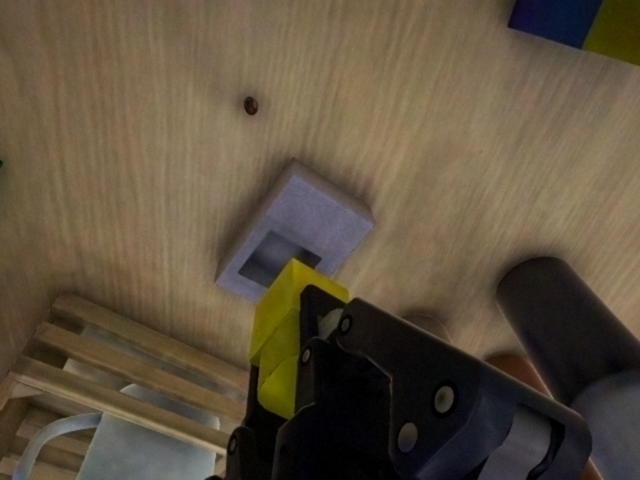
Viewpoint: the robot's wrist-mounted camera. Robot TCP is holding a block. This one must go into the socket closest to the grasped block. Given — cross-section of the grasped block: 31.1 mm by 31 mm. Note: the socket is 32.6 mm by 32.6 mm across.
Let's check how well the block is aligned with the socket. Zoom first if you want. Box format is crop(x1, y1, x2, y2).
crop(190, 130, 440, 380)
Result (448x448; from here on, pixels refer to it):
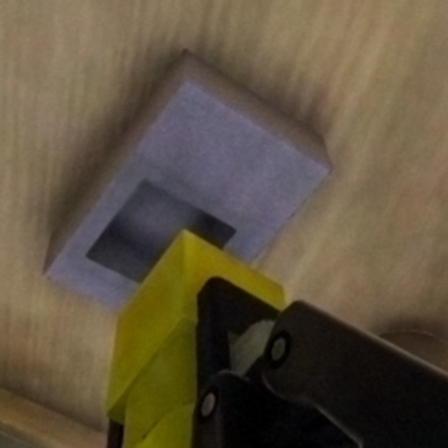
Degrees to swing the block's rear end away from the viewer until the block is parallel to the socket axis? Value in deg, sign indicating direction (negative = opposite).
+7
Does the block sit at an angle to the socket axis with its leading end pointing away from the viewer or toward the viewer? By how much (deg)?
7 deg away
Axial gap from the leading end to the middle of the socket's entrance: 32.7 mm
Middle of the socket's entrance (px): [160, 243]
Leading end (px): [200, 302]
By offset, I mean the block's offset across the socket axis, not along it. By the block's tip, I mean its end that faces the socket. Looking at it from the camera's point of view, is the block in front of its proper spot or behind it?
front
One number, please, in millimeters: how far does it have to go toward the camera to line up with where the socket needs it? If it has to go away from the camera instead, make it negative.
-4.6 mm
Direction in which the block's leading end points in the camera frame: [-0.06, -0.43, 0.90]
